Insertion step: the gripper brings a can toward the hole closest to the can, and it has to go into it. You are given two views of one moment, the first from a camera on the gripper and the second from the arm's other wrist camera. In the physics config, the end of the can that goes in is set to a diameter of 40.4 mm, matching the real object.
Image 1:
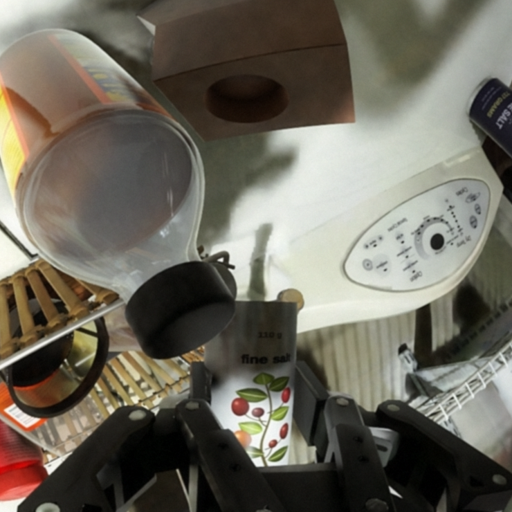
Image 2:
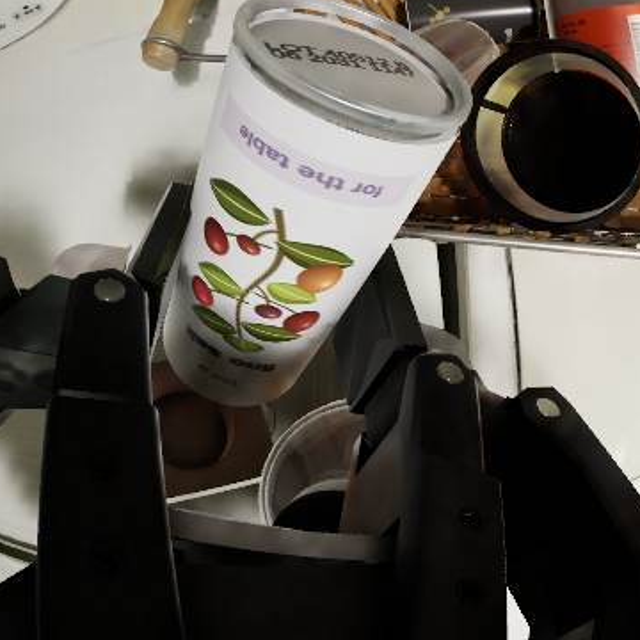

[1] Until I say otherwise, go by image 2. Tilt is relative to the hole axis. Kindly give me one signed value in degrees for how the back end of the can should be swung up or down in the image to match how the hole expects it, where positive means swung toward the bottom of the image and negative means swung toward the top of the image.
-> +7°

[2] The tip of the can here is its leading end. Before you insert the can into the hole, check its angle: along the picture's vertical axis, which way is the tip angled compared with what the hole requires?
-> Down

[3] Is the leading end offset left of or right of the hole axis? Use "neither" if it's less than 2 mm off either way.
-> neither

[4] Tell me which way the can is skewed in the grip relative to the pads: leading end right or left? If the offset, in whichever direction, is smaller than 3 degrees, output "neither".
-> neither

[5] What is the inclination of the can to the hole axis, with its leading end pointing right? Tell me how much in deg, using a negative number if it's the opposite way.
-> 0

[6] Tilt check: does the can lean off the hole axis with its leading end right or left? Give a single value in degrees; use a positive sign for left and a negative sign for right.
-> 0

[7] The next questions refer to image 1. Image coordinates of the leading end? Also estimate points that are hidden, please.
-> (251, 300)

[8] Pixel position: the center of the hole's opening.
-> (246, 100)

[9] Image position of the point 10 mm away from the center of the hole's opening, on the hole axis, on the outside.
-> (247, 116)

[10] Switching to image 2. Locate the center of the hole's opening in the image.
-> (188, 424)

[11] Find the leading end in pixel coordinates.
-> (235, 339)

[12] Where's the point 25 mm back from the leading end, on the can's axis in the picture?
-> (258, 287)

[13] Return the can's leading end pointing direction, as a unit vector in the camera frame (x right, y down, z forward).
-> [-0.28, 0.69, 0.66]

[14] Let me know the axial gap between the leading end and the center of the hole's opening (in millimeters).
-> 103.4

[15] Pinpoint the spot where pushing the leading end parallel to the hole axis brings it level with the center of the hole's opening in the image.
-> (189, 424)

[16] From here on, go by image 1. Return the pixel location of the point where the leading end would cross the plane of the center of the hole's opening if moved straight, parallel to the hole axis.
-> (245, 101)
